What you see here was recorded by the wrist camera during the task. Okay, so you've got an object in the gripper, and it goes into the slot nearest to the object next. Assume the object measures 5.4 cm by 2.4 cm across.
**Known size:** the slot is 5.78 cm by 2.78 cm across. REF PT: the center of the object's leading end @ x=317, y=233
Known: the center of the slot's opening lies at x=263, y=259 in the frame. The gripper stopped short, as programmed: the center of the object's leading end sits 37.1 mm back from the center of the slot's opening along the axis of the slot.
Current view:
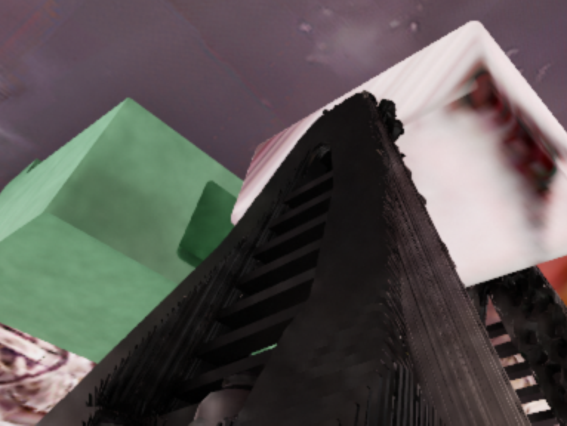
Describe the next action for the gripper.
Tilt the object's tail end 3° away from the camera, pivoting on its leading end. Move the object 16.2 mm away from the camera. Then slide it straight in.
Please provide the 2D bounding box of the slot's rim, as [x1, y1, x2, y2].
[174, 178, 327, 338]
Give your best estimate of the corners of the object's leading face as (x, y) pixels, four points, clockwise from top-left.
x=255, y=144, x=383, y=240, x=377, y=318, x=225, y=223
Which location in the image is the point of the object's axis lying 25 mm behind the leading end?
x=390, y=201
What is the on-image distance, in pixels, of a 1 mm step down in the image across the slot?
3.1
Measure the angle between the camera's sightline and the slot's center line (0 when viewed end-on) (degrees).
46°
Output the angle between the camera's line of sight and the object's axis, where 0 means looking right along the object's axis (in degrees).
49°
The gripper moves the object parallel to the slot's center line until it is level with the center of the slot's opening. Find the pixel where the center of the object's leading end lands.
x=225, y=276
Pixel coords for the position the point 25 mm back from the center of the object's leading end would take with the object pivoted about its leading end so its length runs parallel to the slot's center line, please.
x=391, y=199
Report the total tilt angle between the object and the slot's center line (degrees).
3°
